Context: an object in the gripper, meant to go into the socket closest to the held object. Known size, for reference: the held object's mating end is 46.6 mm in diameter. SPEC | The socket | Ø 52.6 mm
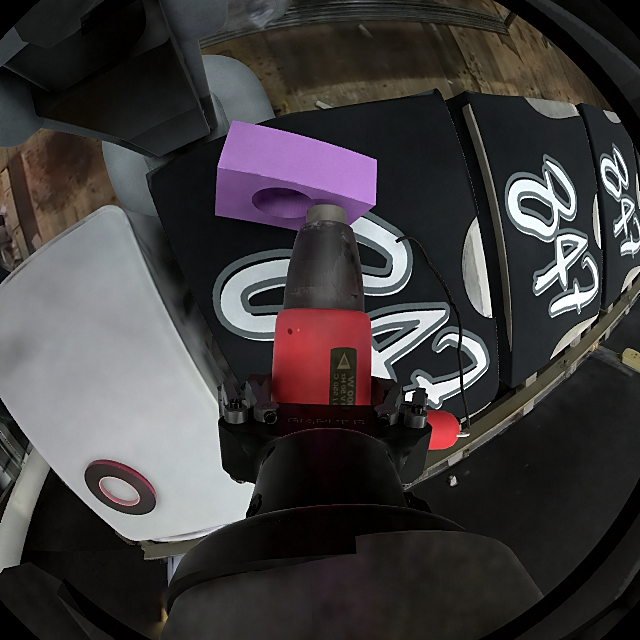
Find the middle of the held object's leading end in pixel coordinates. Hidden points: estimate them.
[326, 212]
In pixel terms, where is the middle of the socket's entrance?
[283, 204]
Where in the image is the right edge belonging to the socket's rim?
[314, 207]
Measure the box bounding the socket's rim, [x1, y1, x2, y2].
[251, 187, 315, 217]
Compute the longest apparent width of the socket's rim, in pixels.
64
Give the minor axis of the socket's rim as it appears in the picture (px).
29
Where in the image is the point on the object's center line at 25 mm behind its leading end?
[325, 241]
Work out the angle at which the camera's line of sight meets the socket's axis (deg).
62
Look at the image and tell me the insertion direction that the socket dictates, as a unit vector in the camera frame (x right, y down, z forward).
[0.10, -0.99, 0.11]
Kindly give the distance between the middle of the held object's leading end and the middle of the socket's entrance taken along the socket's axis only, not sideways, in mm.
5.5
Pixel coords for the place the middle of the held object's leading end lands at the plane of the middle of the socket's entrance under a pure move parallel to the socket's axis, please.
[327, 206]
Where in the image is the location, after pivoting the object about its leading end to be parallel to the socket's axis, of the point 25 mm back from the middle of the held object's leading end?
[323, 240]
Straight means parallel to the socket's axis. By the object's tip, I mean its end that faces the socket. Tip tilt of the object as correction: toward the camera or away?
As correction, the tip should be tilted 2° away from the camera.
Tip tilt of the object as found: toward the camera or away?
As found, the tip is tilted 2° toward the camera.
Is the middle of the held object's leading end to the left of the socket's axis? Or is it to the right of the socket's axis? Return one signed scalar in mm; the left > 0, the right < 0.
-36.0
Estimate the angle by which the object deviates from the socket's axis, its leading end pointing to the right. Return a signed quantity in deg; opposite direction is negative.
-4
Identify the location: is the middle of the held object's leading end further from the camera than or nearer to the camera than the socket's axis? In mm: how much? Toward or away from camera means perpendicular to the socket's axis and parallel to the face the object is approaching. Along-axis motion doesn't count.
5.0 mm nearer
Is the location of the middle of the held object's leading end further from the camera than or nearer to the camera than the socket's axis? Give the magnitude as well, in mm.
5.0 mm nearer
